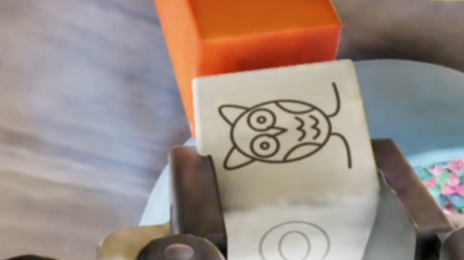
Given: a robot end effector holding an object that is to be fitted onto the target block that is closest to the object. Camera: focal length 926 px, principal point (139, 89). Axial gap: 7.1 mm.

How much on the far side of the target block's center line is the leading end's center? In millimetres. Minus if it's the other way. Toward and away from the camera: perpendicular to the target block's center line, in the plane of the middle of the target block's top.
0.8

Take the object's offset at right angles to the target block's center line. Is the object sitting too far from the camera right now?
Yes

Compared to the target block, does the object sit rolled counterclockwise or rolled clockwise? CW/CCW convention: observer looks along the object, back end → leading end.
Counterclockwise

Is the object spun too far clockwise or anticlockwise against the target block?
anticlockwise

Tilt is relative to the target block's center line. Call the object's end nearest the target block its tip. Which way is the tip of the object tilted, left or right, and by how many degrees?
Right, 10 degrees

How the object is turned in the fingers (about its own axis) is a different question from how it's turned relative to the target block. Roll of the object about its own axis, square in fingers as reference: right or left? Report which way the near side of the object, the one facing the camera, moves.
Left

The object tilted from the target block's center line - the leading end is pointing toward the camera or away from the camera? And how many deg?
Toward, 3 degrees

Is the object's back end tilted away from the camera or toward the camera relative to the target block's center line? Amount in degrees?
Away, 3 degrees
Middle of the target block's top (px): (265, 86)
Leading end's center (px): (275, 113)
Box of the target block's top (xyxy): [192, 23, 344, 143]
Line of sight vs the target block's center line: 47 degrees
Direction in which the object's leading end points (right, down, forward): [-0.02, -0.78, 0.63]
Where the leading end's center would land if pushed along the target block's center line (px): (266, 89)
